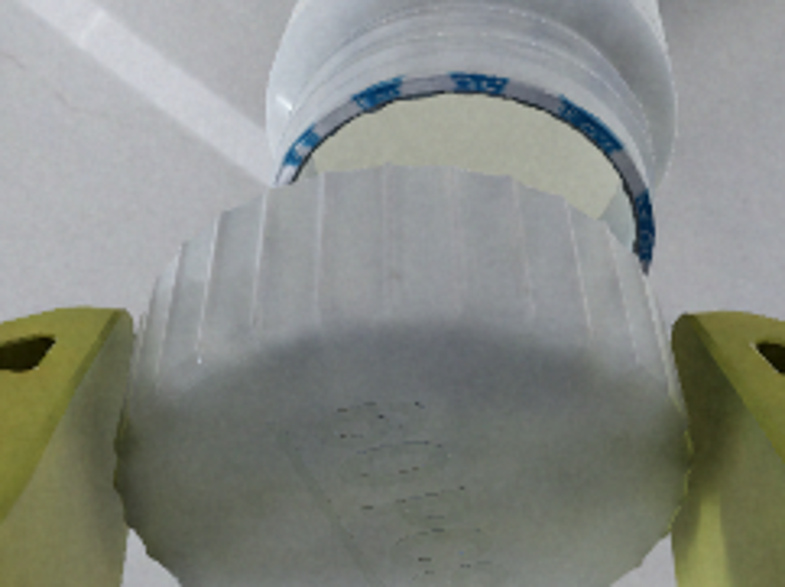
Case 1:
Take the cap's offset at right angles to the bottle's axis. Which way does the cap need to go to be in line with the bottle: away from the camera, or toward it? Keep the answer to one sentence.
It needs to go toward the camera.
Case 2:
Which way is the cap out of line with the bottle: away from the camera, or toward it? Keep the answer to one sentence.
It is out of line away from the camera.
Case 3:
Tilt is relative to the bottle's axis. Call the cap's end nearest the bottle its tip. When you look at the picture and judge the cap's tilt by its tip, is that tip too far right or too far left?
The tip is too far left.
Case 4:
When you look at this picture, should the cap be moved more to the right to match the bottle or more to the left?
right
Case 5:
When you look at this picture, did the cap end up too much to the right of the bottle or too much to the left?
left
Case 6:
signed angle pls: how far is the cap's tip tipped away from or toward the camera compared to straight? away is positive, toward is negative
-3.8°
